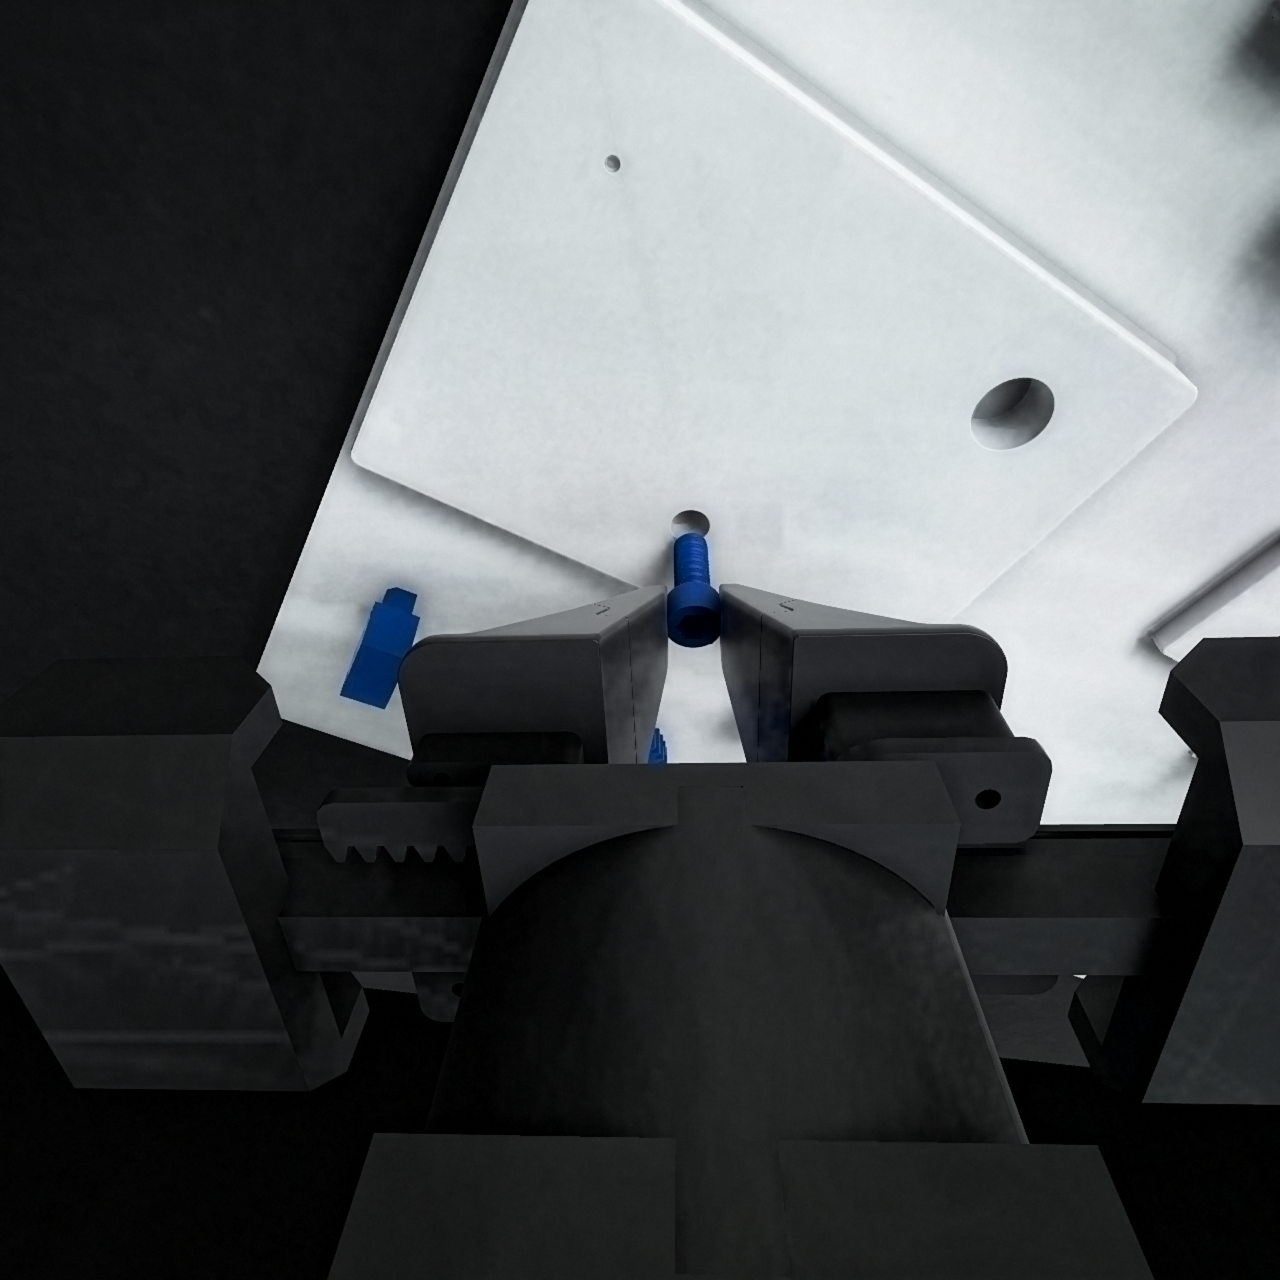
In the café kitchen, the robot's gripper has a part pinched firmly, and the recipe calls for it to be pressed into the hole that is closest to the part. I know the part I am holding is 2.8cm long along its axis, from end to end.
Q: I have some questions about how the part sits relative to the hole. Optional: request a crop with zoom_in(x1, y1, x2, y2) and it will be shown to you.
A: zoom_in(600, 480, 790, 670)
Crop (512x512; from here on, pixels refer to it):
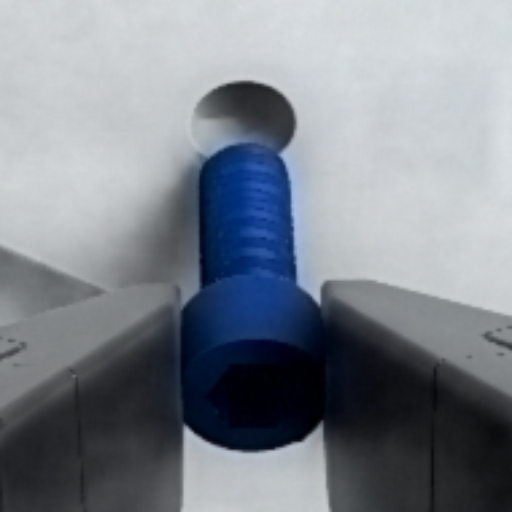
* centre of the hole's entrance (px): (242, 125)
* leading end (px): (243, 179)
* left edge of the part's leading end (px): (197, 182)
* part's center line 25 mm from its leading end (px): (252, 370)
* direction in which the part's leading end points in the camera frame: [0.02, -0.69, 0.72]
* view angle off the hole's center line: 36°
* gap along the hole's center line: 1.9 mm
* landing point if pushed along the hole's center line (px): (242, 166)
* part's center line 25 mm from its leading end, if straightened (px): (258, 370)
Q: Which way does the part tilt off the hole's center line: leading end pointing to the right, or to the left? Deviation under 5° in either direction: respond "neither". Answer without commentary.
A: neither
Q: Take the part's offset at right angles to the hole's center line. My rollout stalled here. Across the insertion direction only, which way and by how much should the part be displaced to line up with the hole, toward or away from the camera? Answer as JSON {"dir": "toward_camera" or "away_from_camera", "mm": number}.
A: {"dir": "toward_camera", "mm": 4.4}
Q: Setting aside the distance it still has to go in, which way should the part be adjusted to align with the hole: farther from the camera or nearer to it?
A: Nearer
